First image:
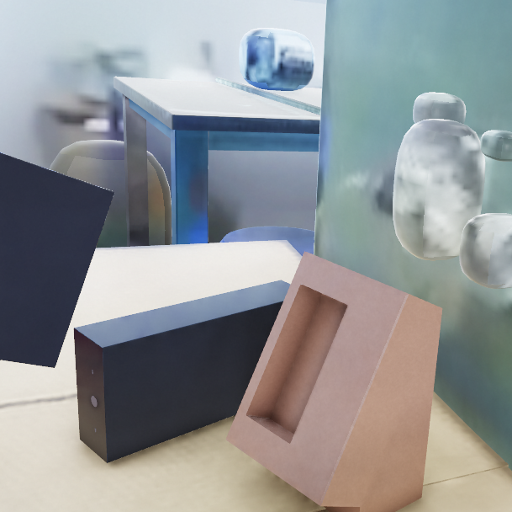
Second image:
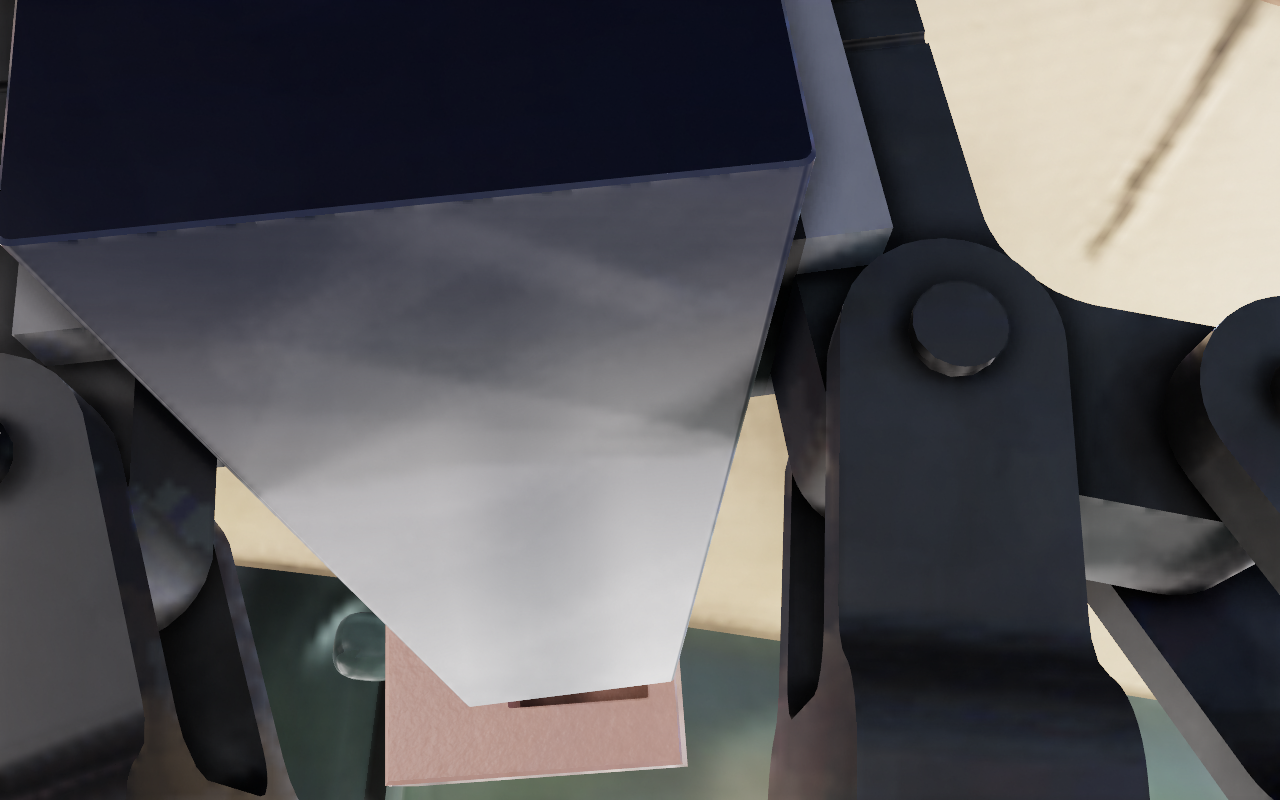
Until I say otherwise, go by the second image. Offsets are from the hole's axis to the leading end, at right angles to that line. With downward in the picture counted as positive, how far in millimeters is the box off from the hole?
+11 mm
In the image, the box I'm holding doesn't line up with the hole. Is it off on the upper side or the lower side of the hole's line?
lower
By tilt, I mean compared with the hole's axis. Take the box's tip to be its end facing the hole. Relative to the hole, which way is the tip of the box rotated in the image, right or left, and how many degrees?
Left, 5 degrees
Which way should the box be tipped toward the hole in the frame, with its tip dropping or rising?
rising
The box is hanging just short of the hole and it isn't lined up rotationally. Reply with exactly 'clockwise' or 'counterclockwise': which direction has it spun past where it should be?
counterclockwise
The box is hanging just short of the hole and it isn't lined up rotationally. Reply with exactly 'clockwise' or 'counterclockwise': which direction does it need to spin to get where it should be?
clockwise
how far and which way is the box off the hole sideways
15 mm right
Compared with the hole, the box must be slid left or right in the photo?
Left
